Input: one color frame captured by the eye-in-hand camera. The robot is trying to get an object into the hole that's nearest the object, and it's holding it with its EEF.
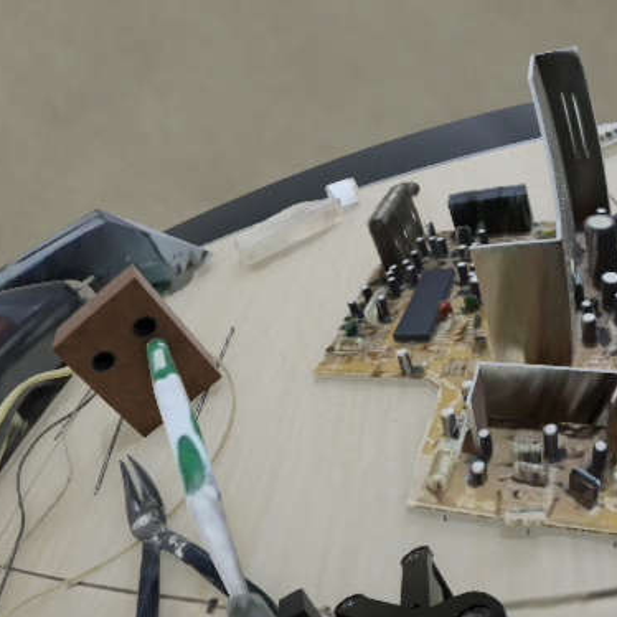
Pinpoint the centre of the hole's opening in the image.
(144, 327)
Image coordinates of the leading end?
(155, 345)
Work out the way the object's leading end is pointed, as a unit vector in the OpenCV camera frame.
[-0.29, -0.53, 0.80]
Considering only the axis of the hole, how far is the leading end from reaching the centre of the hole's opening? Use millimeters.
Unclear from this far: probably 0 to 20 mm. A closer look would settle it.
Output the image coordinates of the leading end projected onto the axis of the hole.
(146, 334)
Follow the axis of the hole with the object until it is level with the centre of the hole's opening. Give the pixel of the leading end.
(154, 338)
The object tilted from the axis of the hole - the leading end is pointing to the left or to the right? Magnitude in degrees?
1 degree left
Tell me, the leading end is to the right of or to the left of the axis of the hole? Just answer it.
Right
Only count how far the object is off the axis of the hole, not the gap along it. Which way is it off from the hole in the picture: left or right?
Right
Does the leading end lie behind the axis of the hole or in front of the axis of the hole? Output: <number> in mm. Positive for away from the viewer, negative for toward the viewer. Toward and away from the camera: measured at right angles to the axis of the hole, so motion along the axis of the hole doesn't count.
7.9
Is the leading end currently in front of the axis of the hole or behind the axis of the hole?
Behind
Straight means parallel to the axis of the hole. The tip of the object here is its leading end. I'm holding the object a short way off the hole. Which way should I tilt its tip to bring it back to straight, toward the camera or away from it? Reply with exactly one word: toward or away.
away
